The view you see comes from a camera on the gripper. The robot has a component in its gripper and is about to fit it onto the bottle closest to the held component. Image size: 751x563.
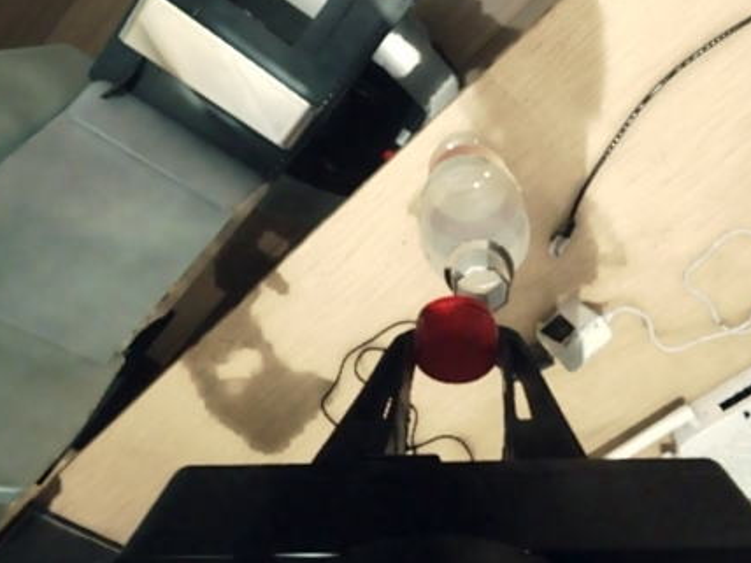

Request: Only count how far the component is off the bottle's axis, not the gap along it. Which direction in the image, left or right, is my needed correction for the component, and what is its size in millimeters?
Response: Right, 11.3 mm
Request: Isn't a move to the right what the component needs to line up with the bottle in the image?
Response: Yes
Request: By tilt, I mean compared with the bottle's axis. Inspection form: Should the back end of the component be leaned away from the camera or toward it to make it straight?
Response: The back end should be leaned 13.3° toward the camera.
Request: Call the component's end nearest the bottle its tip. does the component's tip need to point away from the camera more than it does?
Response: yes
